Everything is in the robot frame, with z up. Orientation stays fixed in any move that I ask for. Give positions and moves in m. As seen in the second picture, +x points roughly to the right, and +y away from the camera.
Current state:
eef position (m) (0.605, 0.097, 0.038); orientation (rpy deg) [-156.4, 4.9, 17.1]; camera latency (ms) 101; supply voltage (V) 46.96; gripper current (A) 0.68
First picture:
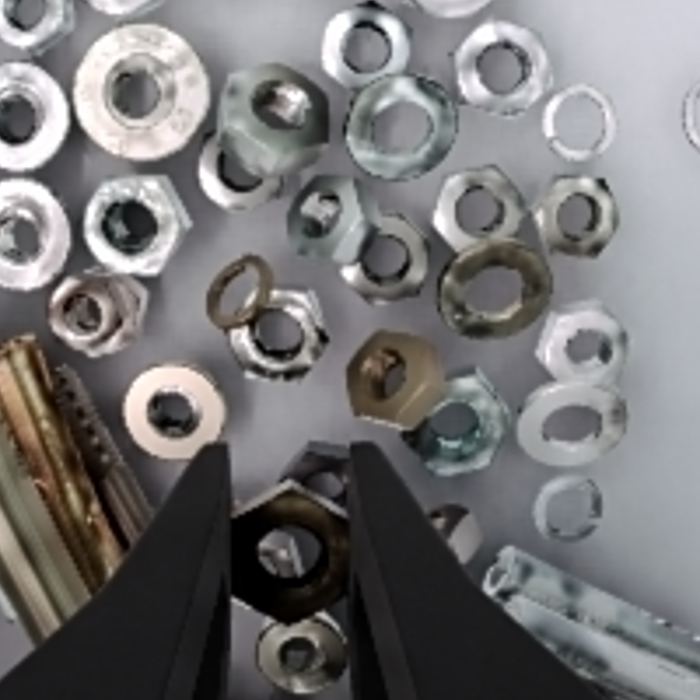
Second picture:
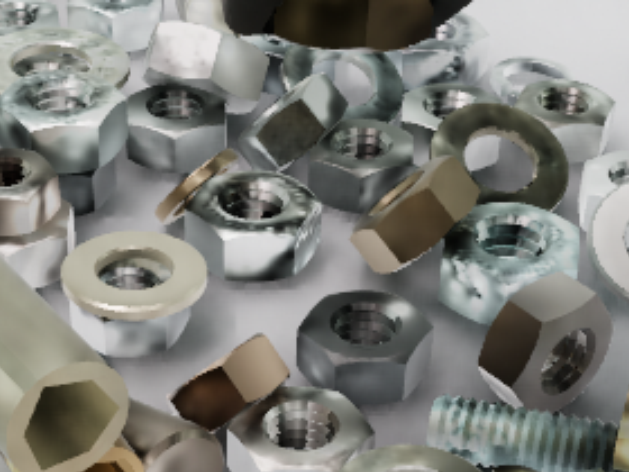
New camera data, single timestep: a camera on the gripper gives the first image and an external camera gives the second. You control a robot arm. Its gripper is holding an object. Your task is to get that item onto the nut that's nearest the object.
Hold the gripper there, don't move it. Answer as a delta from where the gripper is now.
(0.000, 0.000, 0.000)
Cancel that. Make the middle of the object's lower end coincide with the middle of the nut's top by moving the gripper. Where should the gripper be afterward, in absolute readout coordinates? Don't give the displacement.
(0.609, 0.093, 0.008)
